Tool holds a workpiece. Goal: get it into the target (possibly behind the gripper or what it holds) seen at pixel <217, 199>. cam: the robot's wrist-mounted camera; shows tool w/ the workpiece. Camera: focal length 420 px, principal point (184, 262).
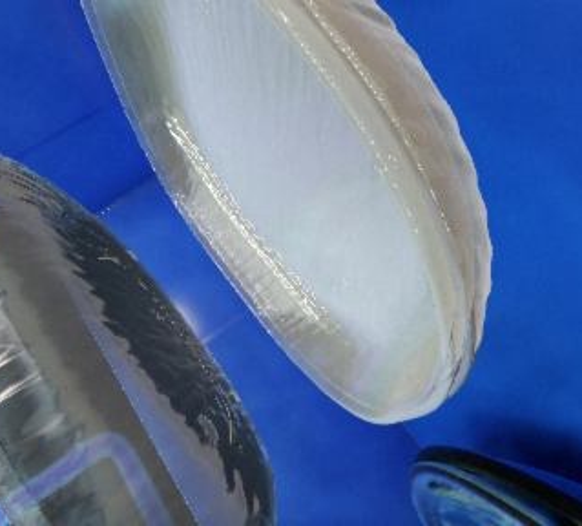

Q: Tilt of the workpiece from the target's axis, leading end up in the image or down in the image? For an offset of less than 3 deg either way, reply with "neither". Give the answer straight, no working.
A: Up

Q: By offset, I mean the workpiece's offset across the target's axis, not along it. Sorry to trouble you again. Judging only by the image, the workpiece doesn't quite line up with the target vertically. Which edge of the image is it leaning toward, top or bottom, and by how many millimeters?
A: Bottom, 19.3 mm

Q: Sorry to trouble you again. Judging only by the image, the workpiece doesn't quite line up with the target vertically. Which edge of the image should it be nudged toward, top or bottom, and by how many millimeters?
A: Top, 19.3 mm

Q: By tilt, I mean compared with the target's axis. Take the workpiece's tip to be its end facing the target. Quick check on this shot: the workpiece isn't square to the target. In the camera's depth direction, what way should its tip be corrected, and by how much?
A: Away from the camera, 8°

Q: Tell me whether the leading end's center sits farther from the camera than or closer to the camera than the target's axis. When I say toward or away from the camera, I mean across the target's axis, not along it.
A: Farther

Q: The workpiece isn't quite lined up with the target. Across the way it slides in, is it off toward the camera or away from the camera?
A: away
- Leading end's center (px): (162, 313)
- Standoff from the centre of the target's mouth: 0.0314 m
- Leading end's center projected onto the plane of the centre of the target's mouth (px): (246, 257)
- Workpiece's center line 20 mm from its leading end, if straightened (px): (106, 351)
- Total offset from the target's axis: 0.0222 m
